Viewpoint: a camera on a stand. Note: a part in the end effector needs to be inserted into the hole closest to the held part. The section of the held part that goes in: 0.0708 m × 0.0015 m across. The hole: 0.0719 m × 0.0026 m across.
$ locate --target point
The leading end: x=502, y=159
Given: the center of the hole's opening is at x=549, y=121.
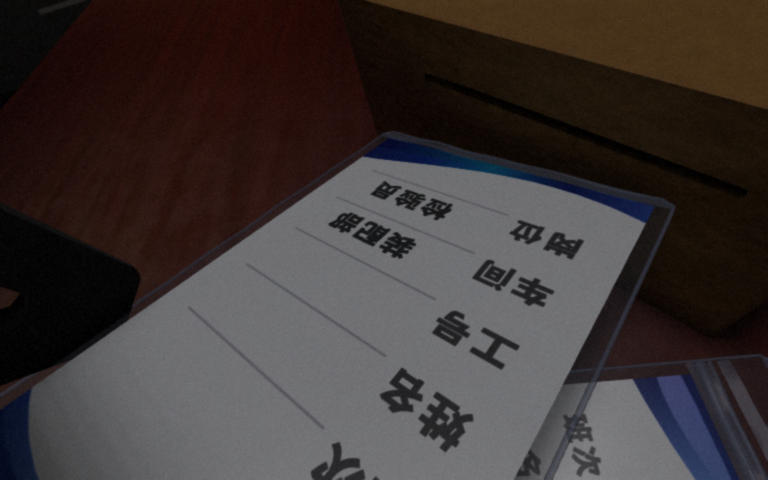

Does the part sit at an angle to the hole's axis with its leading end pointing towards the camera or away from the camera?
Away

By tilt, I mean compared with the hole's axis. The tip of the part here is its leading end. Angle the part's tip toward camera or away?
toward

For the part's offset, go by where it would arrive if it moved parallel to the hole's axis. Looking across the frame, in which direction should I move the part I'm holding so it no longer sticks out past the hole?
To the right.
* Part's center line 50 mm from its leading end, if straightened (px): x=352, y=312

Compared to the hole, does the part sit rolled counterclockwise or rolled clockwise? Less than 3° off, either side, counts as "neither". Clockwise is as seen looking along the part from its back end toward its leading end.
Counterclockwise

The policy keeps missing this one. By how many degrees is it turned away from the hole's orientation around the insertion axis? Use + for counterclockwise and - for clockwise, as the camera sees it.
6°
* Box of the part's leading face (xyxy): [391, 132, 672, 198]
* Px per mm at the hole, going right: 4.7
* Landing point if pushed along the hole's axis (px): x=521, y=140
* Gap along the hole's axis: 7 mm

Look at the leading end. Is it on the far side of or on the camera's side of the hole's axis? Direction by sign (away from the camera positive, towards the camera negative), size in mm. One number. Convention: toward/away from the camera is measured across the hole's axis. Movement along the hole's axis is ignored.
10

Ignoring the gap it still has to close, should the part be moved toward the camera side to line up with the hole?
Yes
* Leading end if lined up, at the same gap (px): x=529, y=142
